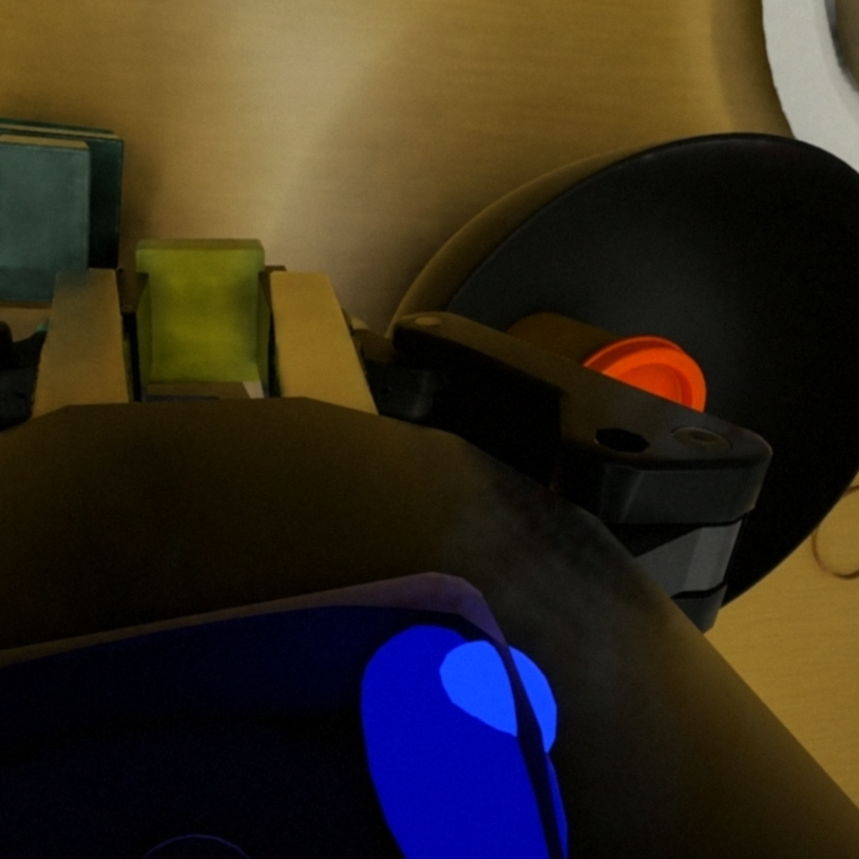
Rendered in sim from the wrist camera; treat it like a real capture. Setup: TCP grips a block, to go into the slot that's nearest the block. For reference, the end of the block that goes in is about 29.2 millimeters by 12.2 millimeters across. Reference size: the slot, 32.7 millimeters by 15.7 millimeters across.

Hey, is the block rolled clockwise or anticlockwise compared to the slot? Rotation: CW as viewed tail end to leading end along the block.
clockwise
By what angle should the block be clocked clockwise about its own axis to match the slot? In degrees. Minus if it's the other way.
-8
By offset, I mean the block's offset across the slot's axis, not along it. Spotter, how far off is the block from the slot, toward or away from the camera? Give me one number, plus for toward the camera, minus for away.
-10.2 mm
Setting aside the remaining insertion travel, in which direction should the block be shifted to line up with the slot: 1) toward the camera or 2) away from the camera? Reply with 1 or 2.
1
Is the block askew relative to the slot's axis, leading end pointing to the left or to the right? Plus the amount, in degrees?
5° right
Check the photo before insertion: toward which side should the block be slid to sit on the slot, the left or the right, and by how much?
The left, 10.1 mm
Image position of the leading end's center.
(201, 376)
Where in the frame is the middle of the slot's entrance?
(156, 408)
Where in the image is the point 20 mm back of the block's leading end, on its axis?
(200, 297)
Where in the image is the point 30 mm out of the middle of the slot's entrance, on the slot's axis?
(164, 282)
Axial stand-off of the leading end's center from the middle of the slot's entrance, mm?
4.7 mm
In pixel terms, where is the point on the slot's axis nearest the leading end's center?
(157, 389)
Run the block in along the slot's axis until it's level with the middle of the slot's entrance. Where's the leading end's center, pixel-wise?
(199, 394)
